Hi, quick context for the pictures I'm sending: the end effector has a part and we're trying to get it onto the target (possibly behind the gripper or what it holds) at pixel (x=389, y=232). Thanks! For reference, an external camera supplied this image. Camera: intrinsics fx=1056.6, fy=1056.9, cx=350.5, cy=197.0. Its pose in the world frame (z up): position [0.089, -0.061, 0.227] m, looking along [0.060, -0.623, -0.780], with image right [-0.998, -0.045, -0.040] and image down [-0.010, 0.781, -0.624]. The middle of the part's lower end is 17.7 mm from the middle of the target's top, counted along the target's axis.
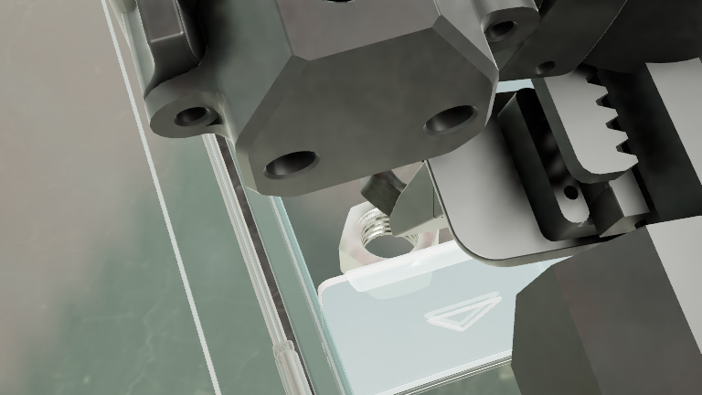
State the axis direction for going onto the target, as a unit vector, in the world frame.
[0.00, 0.00, -1.00]
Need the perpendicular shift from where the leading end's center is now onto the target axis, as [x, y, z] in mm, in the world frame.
[3.1, 1.8, 0.0]
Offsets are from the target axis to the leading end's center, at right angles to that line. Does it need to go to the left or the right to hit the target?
left
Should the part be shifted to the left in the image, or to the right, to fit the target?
It should be shifted to the left.
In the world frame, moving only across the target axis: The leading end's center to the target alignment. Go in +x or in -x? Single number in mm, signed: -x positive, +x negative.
-3
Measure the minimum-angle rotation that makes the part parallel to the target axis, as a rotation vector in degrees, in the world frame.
[10, 20, 0]
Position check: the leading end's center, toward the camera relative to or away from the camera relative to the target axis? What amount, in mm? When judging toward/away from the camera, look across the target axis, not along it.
2 mm away
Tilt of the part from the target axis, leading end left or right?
Left
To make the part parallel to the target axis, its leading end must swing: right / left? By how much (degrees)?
19 degrees right
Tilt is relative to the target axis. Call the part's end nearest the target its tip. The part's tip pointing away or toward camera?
away
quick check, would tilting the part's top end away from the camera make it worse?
no
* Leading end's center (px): (401, 181)
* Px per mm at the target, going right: 4.0
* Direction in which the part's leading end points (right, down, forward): [-0.29, 0.44, 0.85]
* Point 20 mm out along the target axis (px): (388, 180)
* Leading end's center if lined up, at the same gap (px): (388, 187)
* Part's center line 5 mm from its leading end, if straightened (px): (401, 167)
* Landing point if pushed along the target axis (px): (401, 226)
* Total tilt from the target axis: 22 degrees
